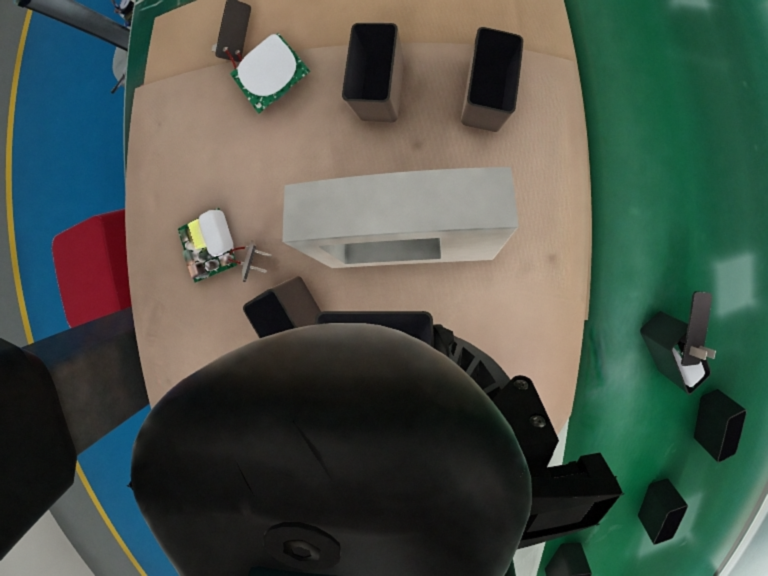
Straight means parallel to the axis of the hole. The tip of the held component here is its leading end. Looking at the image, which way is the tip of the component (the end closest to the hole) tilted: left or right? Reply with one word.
right
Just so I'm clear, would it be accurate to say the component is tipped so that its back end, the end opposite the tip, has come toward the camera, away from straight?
Yes
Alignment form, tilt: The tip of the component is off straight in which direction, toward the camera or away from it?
The tip is off straight by 12° away from the camera.
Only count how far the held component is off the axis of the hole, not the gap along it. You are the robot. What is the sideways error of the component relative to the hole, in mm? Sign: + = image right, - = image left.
-7 mm
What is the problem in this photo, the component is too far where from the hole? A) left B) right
A
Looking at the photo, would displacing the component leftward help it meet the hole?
No
